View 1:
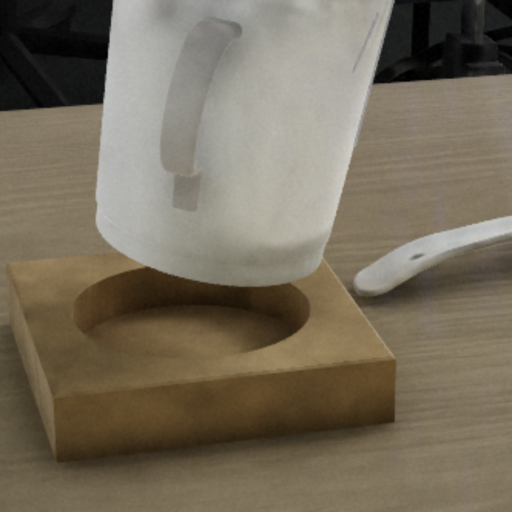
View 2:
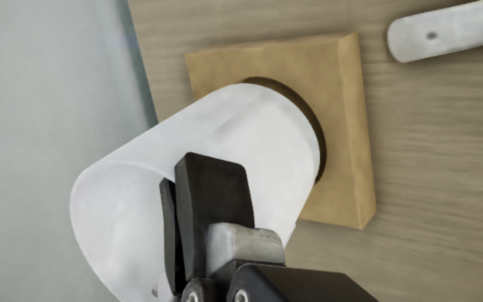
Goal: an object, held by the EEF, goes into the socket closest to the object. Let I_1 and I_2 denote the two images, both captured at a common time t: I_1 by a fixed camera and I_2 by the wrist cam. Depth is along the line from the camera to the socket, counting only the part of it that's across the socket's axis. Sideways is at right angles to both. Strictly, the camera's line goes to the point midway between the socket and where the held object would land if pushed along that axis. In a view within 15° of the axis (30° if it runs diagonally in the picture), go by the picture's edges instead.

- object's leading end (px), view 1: x=209, y=237
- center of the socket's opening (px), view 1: x=191, y=308
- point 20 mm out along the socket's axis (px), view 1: x=189, y=243
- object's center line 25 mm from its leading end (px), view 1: x=223, y=155
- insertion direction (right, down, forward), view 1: [-0.01, 0.90, 0.43]
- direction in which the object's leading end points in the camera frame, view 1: [-0.19, 0.88, 0.43]
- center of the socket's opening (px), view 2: x=267, y=139
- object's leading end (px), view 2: x=255, y=146
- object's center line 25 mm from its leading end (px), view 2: x=231, y=171
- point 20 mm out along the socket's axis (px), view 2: x=245, y=154
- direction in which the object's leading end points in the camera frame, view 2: [0.43, -0.44, 0.78]
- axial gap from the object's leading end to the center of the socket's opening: 19 mm
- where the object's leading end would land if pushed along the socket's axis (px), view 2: x=276, y=132
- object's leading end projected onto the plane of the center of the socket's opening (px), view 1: x=210, y=300

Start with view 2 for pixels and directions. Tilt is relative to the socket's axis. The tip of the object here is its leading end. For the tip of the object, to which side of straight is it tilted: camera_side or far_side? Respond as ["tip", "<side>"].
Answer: ["tip", "far_side"]

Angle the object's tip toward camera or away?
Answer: toward

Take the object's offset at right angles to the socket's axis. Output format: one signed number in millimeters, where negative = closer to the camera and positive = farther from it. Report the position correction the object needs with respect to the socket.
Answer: 8

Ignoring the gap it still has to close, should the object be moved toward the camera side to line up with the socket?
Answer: No
